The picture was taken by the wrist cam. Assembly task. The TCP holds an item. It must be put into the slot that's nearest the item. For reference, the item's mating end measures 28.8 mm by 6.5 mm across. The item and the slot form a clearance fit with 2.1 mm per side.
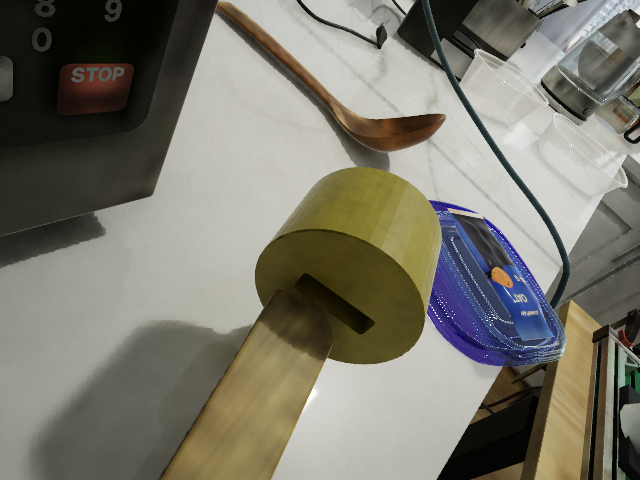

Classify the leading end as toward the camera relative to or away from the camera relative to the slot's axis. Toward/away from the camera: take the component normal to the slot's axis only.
Away
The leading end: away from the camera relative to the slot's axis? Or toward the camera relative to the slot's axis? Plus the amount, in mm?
Away, 6.1 mm
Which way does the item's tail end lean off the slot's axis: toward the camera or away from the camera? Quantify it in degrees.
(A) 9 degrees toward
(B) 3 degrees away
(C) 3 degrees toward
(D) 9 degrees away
C
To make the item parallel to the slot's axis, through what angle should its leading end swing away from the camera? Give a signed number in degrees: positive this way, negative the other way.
-3
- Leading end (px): (308, 309)
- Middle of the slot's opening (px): (334, 304)
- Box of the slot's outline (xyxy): [292, 271, 376, 335]
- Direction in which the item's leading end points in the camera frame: [0.34, -0.51, 0.79]
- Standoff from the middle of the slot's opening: 2.7 mm
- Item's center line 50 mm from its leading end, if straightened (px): (246, 425)
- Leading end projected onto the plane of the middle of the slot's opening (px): (311, 304)
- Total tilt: 3 degrees
